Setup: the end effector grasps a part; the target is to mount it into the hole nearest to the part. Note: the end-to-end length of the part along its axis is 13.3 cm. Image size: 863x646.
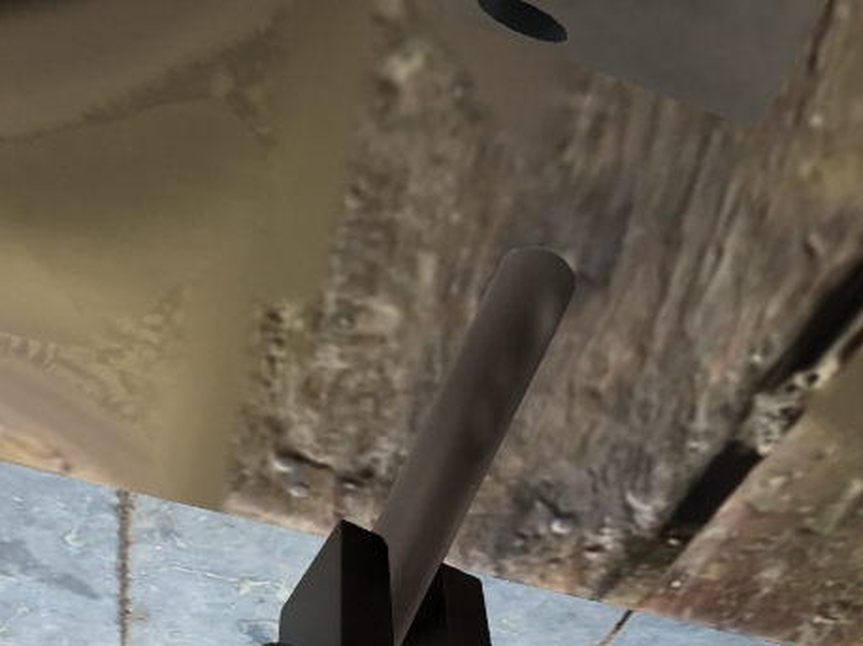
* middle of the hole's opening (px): [521, 18]
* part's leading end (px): [549, 252]
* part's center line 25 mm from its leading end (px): [476, 404]
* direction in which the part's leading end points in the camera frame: [0.42, -0.90, -0.13]
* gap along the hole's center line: 25.5 mm
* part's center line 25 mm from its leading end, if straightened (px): [479, 405]
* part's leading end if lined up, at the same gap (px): [444, 200]
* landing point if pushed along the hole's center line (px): [628, 82]

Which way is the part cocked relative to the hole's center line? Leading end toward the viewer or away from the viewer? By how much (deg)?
7.2° away

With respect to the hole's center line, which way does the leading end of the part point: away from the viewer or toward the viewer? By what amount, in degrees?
7.2° away

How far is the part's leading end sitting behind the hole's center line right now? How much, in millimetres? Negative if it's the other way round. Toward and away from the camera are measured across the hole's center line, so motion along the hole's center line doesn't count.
8.4

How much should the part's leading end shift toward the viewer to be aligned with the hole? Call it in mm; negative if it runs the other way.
8.4

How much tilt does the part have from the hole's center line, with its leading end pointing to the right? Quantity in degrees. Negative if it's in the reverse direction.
1.3

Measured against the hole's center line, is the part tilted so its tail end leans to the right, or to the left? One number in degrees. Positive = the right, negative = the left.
-1.3
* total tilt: 7.4°
